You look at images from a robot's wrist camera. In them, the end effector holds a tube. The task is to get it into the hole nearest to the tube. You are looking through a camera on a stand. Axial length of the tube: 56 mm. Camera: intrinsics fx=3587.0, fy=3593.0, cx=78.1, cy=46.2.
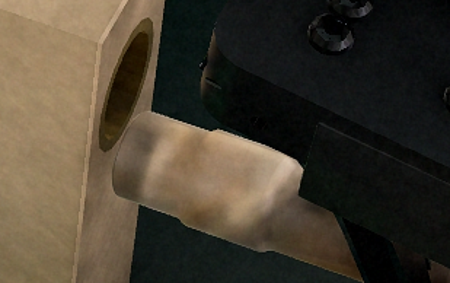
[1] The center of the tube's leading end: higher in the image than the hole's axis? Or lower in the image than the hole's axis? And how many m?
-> 0.0098 m lower
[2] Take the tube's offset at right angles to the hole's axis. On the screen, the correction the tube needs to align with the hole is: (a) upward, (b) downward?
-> (a) upward
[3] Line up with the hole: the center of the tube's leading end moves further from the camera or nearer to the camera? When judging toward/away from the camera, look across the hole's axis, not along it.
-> Further
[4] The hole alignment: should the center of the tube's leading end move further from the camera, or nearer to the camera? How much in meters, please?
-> 0.0086 m further
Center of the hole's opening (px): (126, 85)
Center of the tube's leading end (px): (127, 151)
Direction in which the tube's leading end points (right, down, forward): [-0.92, -0.32, 0.24]
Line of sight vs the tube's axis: 77.6 degrees
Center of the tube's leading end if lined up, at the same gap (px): (158, 96)
